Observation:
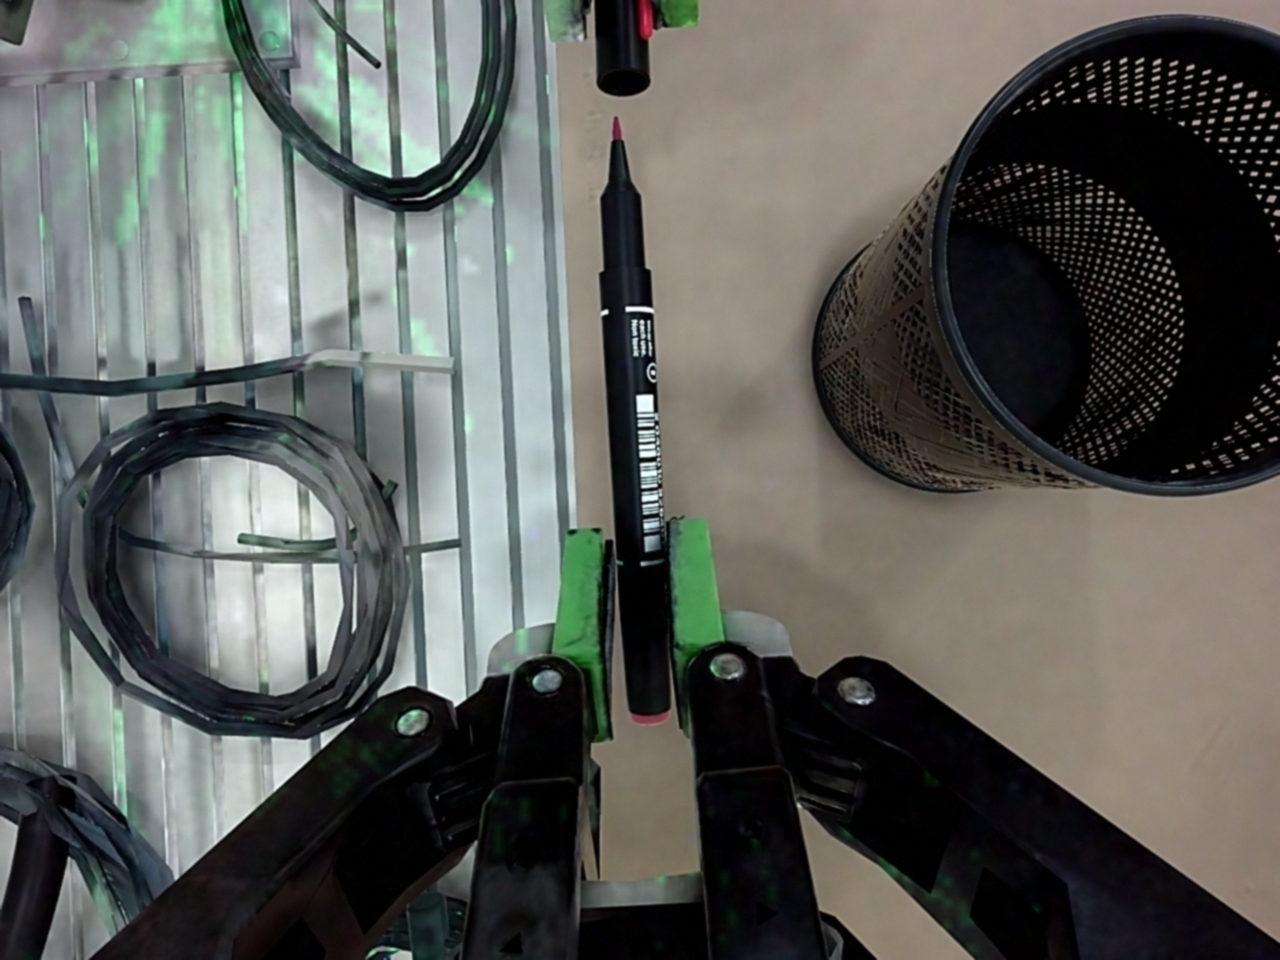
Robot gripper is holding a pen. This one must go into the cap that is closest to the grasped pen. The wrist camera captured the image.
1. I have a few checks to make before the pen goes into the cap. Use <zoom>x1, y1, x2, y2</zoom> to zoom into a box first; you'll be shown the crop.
<zoom>490, 0, 740, 250</zoom>
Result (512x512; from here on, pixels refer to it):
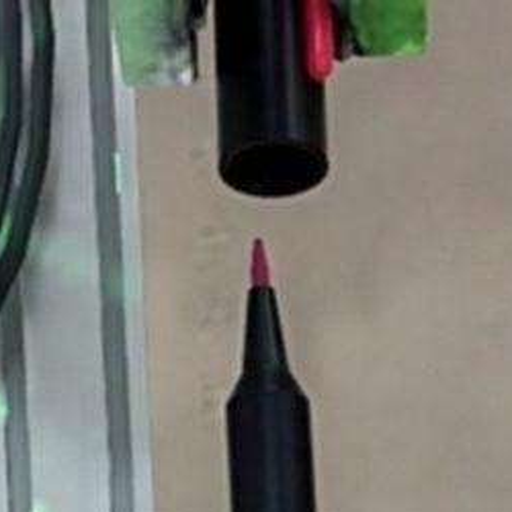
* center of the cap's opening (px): [273, 169]
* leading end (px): [258, 237]
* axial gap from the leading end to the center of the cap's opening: 0.56 cm
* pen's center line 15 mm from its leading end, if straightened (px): [263, 390]
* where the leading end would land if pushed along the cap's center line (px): [255, 180]

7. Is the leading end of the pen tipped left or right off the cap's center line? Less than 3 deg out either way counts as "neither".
neither

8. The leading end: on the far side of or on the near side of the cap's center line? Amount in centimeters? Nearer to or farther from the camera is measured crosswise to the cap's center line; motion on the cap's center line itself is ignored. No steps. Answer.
far side, 0.19 cm

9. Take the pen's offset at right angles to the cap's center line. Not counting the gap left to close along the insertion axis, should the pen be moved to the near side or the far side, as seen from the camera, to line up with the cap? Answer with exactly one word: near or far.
near

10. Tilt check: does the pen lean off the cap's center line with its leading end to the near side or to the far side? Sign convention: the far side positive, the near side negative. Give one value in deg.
-4

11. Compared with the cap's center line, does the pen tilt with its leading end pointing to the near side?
yes
